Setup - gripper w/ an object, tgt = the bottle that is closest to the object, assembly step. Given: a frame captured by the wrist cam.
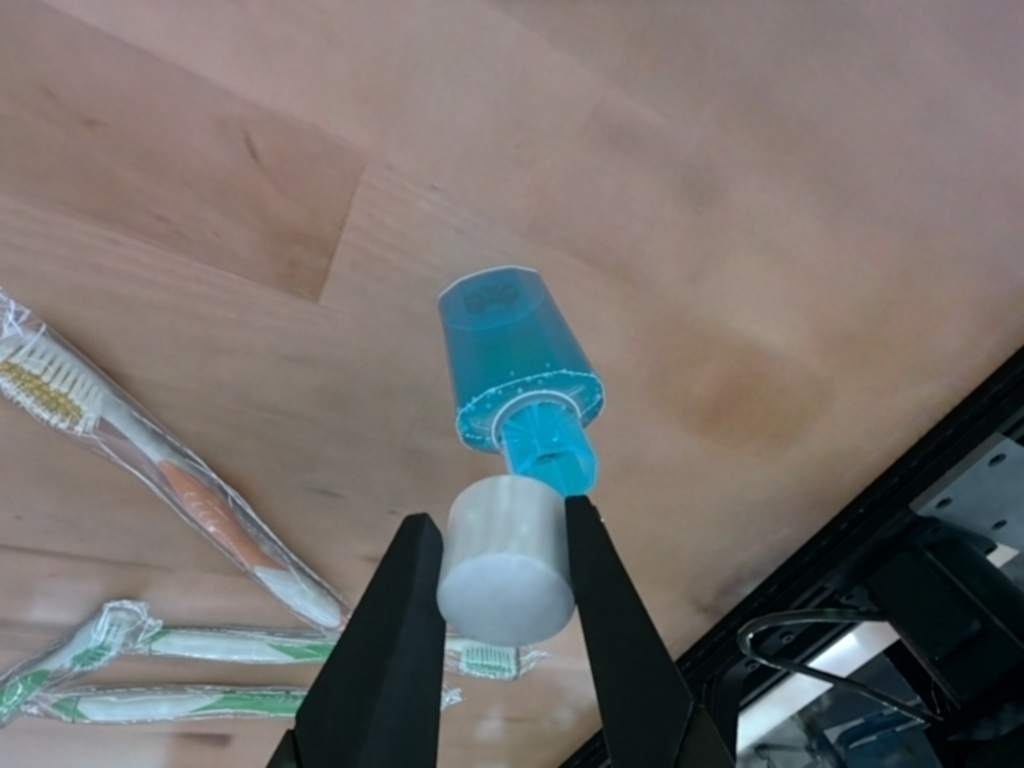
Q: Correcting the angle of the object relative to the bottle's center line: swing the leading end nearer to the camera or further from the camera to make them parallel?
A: nearer
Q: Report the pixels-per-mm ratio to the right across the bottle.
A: 5.0
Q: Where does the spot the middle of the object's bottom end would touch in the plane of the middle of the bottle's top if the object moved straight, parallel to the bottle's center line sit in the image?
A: x=504, y=494
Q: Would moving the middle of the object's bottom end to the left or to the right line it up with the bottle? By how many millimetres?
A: right, 10.6 mm
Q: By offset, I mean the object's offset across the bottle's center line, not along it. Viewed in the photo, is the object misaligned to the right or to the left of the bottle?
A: Left
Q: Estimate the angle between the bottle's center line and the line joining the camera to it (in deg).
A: 47 degrees
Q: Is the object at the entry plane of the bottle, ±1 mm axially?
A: no
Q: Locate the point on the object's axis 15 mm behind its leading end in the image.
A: x=506, y=588
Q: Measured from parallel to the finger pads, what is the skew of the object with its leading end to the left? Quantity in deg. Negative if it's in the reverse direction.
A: 1
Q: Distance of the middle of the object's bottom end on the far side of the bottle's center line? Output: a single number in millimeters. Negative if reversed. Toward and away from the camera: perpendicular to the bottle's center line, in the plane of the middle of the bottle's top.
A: 0.1
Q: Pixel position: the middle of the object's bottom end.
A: x=510, y=522
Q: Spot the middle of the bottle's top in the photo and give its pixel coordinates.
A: x=555, y=478
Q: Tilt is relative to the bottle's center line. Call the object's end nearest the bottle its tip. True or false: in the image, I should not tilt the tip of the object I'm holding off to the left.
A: False
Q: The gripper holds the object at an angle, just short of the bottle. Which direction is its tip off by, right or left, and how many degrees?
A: Right, 11 degrees
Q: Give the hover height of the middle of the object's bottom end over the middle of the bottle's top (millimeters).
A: 7.3 mm
